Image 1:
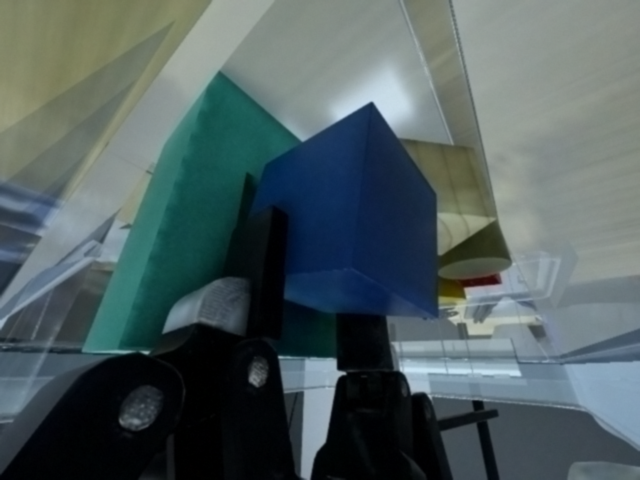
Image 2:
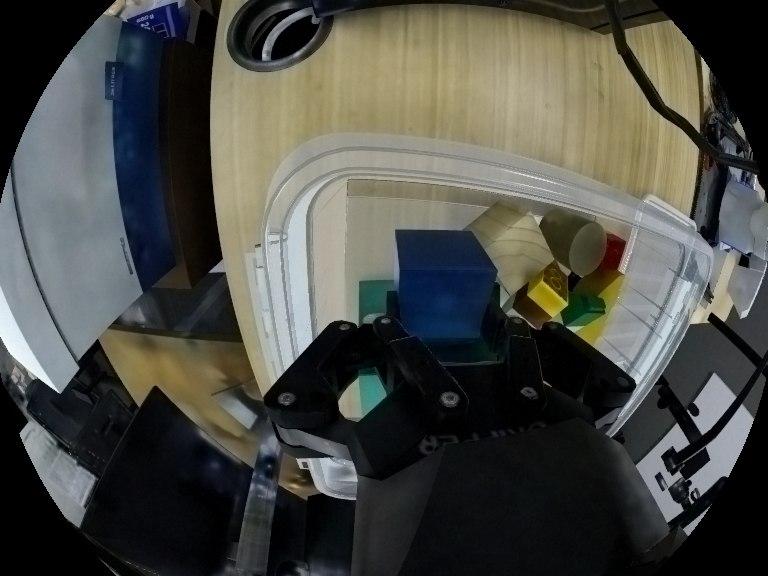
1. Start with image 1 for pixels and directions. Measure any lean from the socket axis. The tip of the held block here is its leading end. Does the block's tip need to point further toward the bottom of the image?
Yes

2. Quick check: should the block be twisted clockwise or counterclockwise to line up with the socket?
counterclockwise

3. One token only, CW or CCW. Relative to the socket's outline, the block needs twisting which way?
CCW

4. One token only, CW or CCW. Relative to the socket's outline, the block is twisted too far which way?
CW

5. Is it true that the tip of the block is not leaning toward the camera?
Yes
